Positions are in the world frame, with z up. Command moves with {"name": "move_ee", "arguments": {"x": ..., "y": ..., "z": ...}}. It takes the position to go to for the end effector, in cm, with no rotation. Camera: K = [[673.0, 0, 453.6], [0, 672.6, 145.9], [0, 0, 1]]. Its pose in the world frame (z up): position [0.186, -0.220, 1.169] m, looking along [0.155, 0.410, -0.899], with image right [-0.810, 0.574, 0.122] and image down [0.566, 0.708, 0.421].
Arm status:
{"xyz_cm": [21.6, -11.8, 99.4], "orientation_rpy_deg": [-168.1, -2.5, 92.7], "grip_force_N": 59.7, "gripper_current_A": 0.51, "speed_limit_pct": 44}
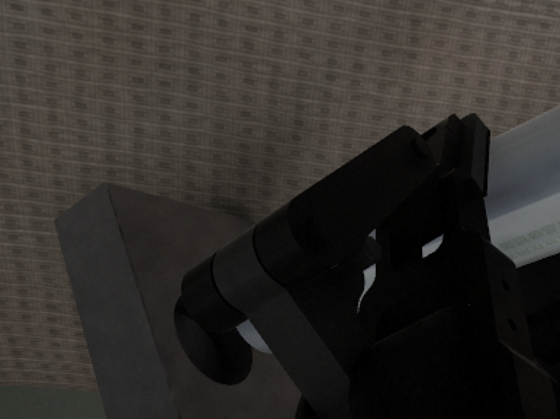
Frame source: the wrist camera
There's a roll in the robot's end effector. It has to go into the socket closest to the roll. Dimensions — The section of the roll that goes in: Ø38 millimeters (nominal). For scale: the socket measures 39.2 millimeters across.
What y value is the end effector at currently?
-11.8
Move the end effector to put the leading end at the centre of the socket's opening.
{"name": "move_ee", "arguments": {"x": 23.4, "y": -12.6, "z": 100.5}}
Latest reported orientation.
[-168.1, -2.5, 92.7]
